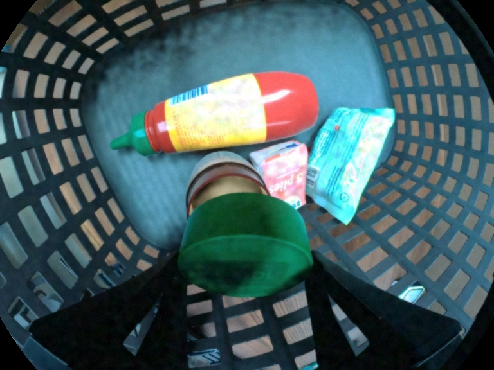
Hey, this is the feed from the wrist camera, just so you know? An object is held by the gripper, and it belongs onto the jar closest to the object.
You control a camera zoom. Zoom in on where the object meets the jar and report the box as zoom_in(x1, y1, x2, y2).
zoom_in(130, 120, 330, 320)
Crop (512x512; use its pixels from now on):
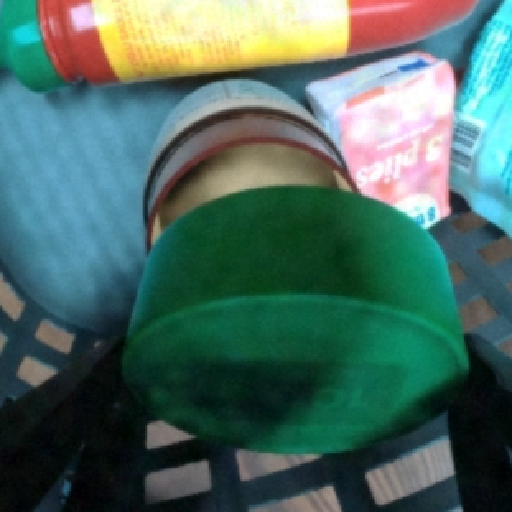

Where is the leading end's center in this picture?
(296, 302)

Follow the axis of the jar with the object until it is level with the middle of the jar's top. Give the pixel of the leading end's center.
(279, 254)

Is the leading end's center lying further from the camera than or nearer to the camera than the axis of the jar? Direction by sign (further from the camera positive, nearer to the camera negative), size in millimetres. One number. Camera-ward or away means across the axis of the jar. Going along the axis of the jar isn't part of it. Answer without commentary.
4

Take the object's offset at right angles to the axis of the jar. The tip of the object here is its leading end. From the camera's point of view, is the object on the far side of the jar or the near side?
The far side

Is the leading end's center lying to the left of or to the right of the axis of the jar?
right

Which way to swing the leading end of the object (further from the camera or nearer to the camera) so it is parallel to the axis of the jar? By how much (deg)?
further, 16 degrees

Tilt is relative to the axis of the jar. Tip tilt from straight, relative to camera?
16° toward the camera.

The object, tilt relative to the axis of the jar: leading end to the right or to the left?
right

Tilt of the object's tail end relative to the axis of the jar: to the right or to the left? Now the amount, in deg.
left, 15 degrees
